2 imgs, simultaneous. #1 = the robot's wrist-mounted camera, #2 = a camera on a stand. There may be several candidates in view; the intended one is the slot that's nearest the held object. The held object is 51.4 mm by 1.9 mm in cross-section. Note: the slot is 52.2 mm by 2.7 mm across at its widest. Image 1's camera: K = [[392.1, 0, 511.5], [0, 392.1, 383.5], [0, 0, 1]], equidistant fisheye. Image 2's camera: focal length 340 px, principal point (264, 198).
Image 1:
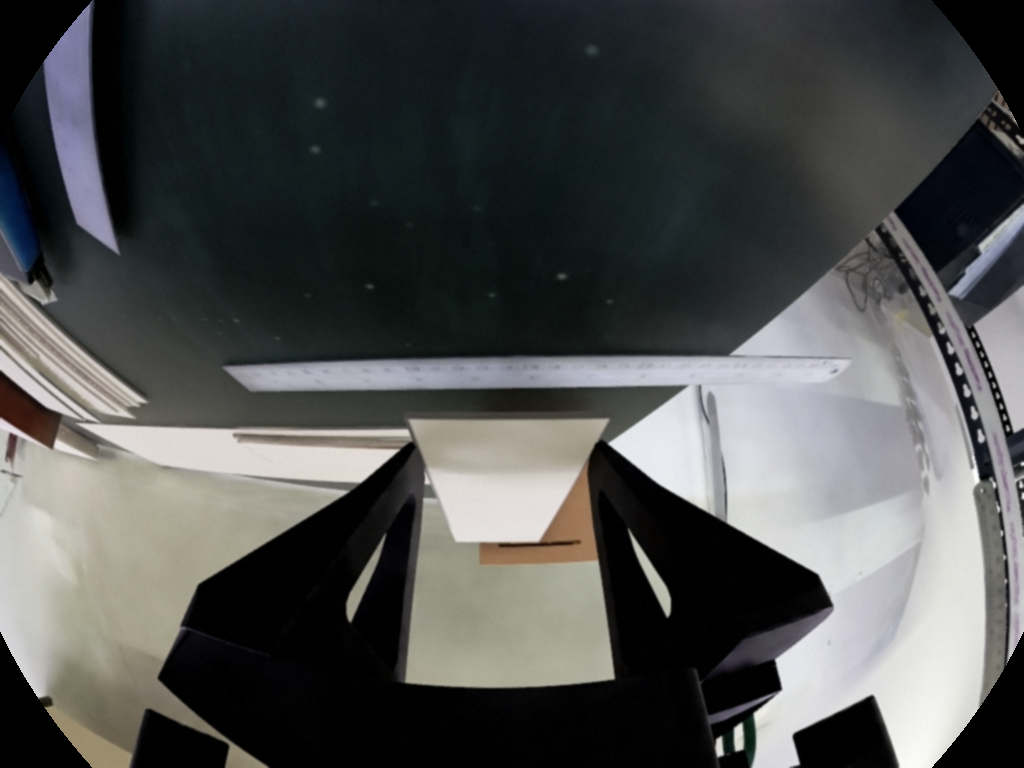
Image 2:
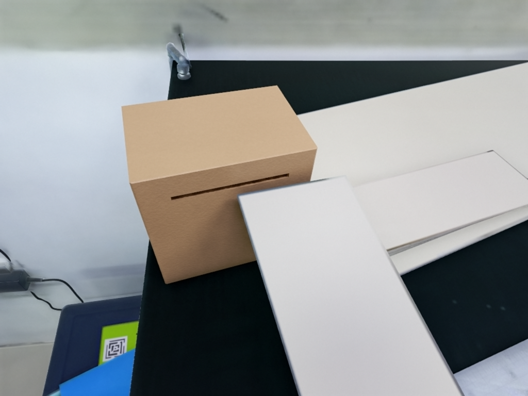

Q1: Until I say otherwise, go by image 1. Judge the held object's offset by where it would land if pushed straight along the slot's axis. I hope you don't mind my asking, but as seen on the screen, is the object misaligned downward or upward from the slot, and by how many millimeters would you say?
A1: Upward, 2 mm
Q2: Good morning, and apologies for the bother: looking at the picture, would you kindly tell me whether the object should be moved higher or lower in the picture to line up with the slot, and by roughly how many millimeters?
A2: Lower, by 2 mm
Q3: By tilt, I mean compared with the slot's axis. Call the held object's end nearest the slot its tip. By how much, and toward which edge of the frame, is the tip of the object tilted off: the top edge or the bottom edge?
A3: 7.2° toward the bottom edge
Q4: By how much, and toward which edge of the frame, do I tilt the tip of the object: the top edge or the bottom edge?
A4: 7.2° toward the top edge
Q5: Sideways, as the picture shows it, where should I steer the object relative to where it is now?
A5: Further right
